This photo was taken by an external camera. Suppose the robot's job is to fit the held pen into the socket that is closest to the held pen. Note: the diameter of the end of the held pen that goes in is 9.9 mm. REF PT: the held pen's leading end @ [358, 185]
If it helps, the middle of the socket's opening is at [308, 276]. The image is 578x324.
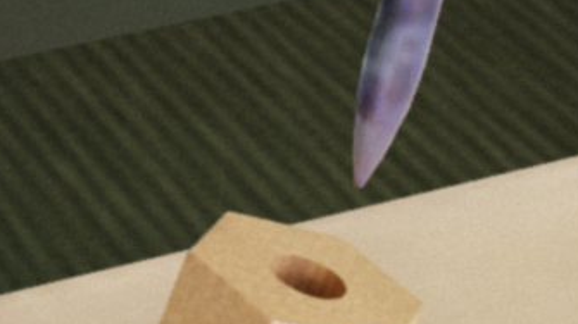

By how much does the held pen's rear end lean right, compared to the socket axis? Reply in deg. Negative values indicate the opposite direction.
-6
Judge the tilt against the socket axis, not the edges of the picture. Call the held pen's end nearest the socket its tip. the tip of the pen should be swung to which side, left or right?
left
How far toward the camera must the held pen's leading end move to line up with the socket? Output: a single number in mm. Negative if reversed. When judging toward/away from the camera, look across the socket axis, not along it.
6.2
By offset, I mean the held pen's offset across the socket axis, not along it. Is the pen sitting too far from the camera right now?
Yes
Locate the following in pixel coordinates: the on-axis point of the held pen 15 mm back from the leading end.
[382, 102]
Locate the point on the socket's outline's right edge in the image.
[347, 293]
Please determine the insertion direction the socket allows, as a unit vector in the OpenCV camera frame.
[-0.34, 0.86, 0.38]
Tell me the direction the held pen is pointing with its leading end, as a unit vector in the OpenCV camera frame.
[-0.25, 0.90, 0.37]
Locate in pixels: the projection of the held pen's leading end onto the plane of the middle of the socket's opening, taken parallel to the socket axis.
[324, 267]
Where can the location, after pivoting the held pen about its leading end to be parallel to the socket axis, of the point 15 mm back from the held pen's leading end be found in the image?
[391, 106]
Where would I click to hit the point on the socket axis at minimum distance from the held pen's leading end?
[341, 194]
